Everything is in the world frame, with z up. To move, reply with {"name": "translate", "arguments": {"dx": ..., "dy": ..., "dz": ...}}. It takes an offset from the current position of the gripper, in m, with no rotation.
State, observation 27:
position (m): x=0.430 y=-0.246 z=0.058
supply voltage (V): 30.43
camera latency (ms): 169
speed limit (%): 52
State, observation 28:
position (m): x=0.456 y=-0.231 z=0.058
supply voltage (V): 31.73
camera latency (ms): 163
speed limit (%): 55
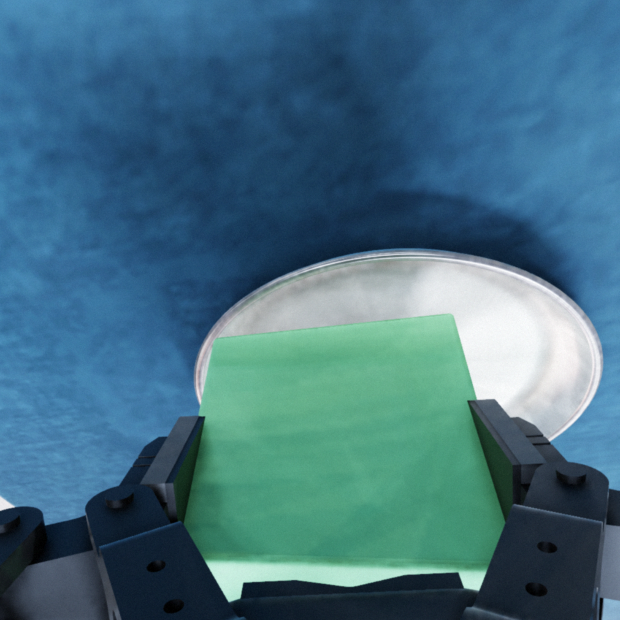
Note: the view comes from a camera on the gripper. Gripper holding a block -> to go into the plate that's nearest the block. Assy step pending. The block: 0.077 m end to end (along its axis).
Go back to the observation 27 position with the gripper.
{"name": "translate", "arguments": {"dx": -0.026, "dy": -0.015, "dz": 0.000}}

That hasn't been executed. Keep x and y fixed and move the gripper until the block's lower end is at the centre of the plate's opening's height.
{"name": "translate", "arguments": {"dx": 0.000, "dy": 0.000, "dz": -0.012}}
